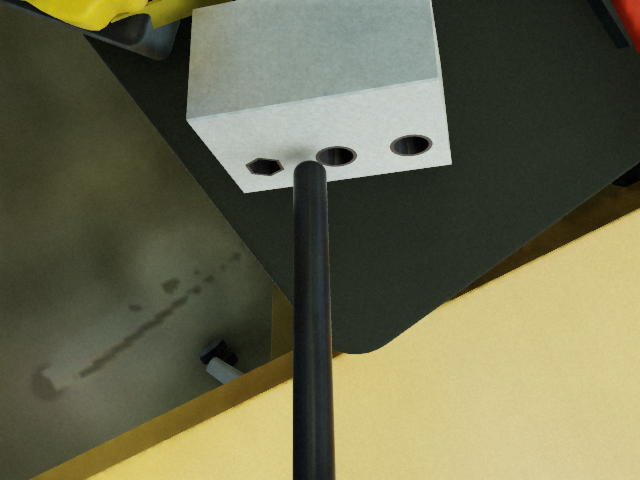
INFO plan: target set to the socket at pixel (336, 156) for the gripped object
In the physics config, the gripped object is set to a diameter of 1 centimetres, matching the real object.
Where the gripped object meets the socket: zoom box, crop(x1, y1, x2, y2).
crop(210, 100, 370, 260)
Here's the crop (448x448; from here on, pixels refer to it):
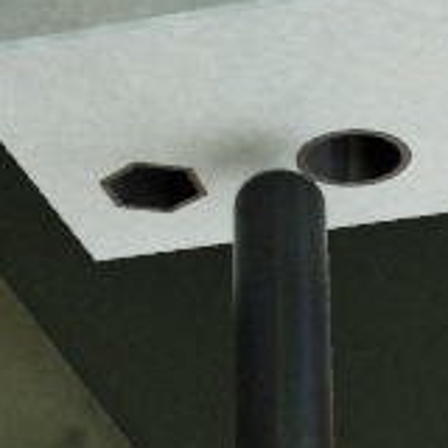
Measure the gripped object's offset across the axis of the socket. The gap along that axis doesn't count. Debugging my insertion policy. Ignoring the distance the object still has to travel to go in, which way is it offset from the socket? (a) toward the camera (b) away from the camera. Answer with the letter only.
a
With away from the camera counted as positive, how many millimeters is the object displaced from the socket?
-3.0 mm
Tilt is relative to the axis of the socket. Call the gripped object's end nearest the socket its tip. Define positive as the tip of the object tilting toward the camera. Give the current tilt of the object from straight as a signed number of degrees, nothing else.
-10
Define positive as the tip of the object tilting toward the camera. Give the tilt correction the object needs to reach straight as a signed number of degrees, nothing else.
10
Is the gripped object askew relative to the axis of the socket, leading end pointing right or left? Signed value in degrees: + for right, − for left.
0
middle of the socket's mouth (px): [353, 158]
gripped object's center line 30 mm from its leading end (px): [282, 422]
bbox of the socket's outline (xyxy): [305, 134, 401, 181]
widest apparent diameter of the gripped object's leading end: 85 px
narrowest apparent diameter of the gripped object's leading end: 53 px
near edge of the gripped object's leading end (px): [278, 159]
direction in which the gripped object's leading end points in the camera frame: [-0.02, -0.84, 0.54]
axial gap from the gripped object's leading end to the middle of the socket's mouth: 4.9 mm
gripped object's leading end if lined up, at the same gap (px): [355, 197]
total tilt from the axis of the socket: 10°
